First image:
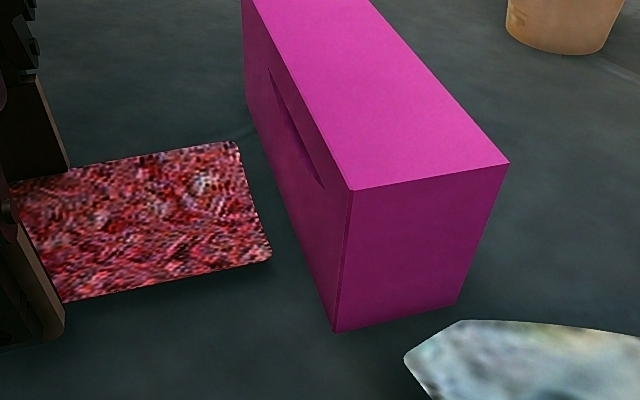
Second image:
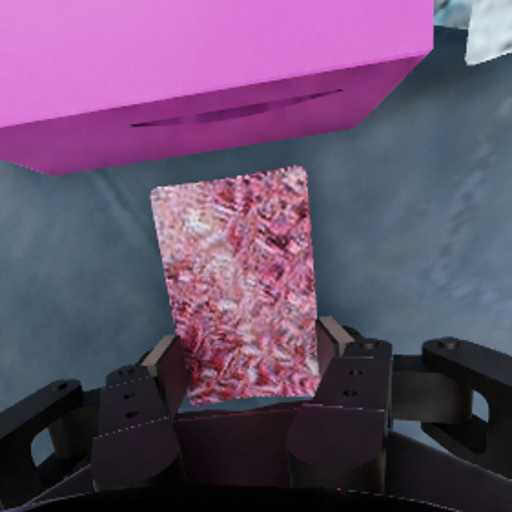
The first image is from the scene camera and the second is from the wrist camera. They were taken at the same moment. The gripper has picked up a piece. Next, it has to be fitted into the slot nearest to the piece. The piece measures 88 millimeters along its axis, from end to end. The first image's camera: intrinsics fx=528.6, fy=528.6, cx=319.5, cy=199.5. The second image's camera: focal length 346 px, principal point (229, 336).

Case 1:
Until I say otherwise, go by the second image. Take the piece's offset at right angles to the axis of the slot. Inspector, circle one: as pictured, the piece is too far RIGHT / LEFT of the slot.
Left
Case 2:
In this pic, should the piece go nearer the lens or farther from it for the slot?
Nearer
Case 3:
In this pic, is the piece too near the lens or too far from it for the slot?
Too far
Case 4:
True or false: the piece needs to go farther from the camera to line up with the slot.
False
